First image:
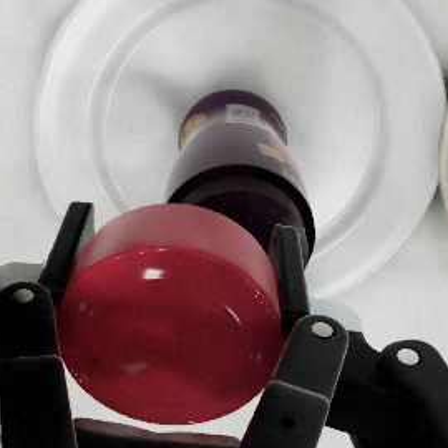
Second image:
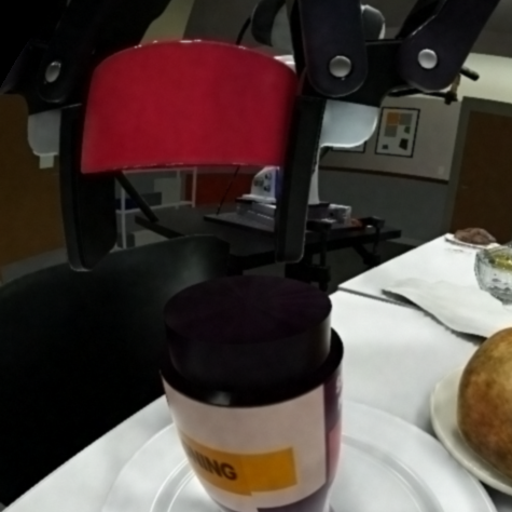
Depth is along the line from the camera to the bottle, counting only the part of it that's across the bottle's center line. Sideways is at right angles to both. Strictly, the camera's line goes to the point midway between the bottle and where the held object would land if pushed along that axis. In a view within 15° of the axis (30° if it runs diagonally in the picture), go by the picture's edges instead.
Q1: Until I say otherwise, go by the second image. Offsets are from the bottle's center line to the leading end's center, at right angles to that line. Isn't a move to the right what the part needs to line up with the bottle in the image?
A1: Yes
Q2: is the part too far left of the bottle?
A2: yes
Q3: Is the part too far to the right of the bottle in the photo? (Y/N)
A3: N
